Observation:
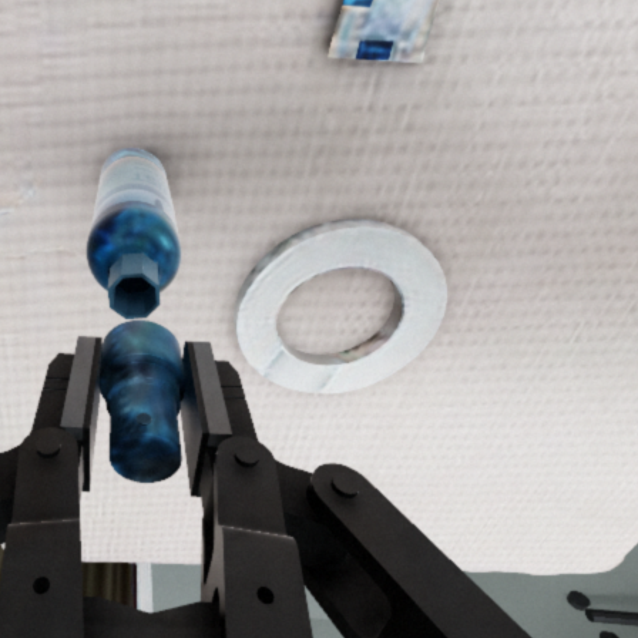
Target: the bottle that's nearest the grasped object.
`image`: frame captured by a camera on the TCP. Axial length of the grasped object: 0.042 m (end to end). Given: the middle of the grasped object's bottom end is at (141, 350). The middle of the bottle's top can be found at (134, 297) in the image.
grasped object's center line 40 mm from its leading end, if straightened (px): (143, 451)
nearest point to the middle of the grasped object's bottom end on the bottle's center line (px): (133, 337)
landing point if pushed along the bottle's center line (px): (140, 310)
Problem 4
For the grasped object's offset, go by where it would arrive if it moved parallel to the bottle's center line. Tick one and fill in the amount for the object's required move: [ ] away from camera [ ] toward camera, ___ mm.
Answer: Toward camera, 5.2 mm
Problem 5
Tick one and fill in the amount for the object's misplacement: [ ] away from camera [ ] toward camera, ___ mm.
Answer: Away from camera, 5.2 mm
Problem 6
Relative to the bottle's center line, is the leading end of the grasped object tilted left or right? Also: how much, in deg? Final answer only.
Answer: right, 0.7°
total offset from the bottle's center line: 5.6 mm
